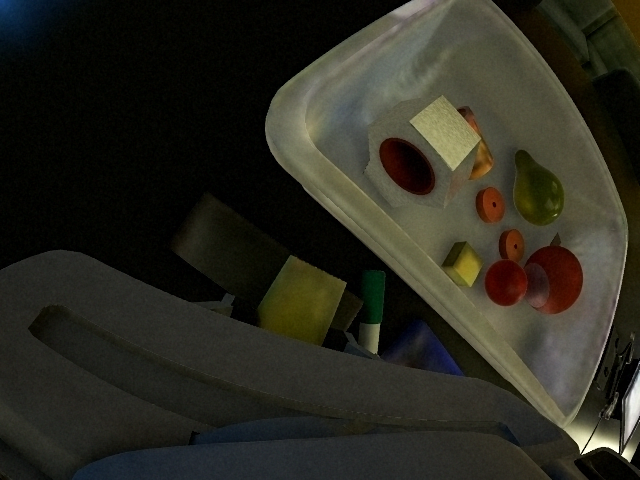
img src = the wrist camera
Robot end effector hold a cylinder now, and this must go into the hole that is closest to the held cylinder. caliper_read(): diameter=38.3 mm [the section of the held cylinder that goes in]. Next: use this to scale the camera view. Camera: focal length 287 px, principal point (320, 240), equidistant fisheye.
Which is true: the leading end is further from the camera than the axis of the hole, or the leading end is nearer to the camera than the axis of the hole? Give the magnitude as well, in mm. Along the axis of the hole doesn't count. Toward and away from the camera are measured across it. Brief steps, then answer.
Leading end at (318, 268), hole at (405, 167)
Gap along the axis ≈ 86.5 mm
Pushed straight in, it lands at (418, 171)
Its miss has a component of 6.7 px nearer to the camera
Scale that way ≈ 0.93 px/mm
Offset = 6.7 / 0.93 = 7.2 mm
So: 7.2 mm nearer
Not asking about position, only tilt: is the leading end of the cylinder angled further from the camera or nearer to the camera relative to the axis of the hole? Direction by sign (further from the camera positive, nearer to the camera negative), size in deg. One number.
-10
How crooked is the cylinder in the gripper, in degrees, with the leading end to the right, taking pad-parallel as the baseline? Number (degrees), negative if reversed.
7
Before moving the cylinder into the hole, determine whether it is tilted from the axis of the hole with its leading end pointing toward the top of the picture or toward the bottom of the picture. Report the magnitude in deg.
20 deg up
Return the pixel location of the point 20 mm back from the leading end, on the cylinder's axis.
(301, 303)
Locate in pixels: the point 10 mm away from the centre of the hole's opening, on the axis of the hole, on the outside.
(396, 176)
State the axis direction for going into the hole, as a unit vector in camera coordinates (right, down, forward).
[0.71, -0.66, 0.24]
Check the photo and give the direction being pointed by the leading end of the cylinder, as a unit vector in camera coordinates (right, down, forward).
[0.45, -0.89, 0.08]
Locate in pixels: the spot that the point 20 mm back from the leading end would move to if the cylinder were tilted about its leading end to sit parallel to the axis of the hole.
(290, 295)
